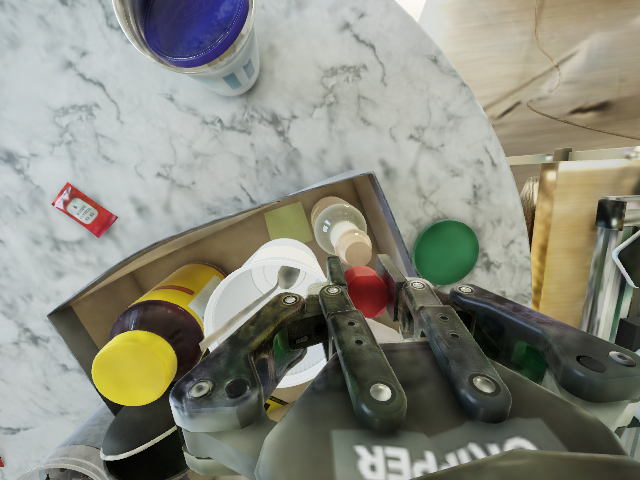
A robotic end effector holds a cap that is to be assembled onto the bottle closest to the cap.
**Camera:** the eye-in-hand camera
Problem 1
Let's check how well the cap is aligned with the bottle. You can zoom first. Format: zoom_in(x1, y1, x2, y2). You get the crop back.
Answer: zoom_in(310, 220, 420, 330)
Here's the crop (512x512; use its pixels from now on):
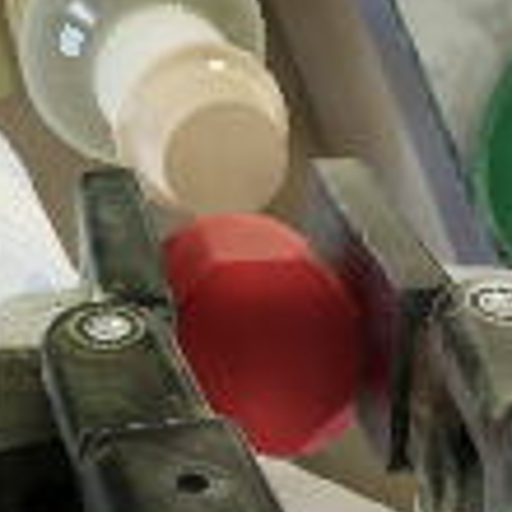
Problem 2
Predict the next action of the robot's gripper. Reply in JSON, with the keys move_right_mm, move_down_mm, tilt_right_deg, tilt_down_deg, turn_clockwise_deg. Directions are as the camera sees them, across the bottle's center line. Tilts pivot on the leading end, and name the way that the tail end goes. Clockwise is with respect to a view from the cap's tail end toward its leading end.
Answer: {"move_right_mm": 4.7, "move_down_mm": -10.0, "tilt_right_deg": 0, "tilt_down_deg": -1, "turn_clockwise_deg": 0}
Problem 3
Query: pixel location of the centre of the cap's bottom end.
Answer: (231, 306)
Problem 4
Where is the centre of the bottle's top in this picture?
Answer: (225, 161)
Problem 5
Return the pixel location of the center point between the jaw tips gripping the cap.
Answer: (214, 233)
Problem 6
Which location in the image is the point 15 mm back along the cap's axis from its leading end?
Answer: (258, 360)
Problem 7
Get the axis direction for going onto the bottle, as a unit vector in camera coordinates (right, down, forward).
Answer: [-0.07, -0.22, 0.97]
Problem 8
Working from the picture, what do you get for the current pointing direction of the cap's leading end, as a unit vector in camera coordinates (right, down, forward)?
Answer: [-0.06, -0.23, 0.97]
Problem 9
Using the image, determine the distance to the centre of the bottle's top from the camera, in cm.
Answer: 18.8 cm
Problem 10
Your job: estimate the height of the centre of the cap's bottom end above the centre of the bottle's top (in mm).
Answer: 29 mm
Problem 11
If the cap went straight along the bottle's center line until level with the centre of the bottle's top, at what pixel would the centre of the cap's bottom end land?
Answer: (190, 230)
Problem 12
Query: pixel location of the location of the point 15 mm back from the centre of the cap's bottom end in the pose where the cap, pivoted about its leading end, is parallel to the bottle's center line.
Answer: (258, 358)
